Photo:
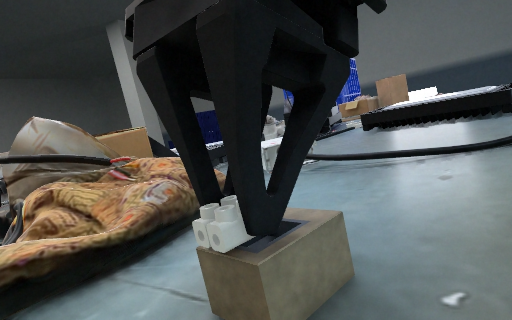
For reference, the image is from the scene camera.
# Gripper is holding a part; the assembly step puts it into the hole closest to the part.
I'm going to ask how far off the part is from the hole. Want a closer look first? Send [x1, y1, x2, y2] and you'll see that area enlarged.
[100, 80, 340, 320]
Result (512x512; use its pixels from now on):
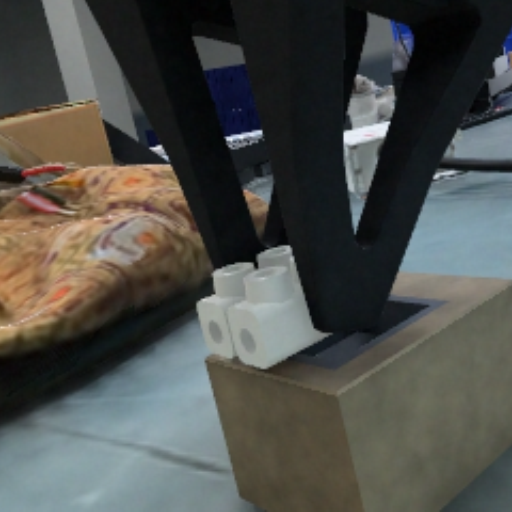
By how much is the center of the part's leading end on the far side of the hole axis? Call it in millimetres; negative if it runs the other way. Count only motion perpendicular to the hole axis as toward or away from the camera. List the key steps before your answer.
Leading end at (288, 335), hole at (343, 324)
Gap along the axis ≈ 3.6 mm
Pushed straight in, it lands at (292, 352)
Its miss has a component of 15.0 px closer to the camera
Scale that way ≈ 1.77 px/mm
Offset = 15.0 / 1.77 = 8.5 mm
Answer: -8.5
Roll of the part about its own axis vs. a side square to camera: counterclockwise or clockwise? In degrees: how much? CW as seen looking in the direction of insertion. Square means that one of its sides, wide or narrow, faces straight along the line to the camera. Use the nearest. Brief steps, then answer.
Across its leading end, its midline runs from (237, 360) to (334, 311)
Square to the camera, that would run from (226, 350) to (348, 319)
So it's rolled about 33° counterclockwise
Answer: counterclockwise, 33°
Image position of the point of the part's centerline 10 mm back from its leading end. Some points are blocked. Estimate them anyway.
(276, 284)
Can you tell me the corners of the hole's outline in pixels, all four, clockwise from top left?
(255, 344), (349, 295), (431, 305), (336, 361)
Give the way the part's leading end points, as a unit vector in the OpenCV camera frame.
[0.21, 0.97, 0.13]
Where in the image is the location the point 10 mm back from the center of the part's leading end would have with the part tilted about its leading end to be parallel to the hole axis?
(276, 284)
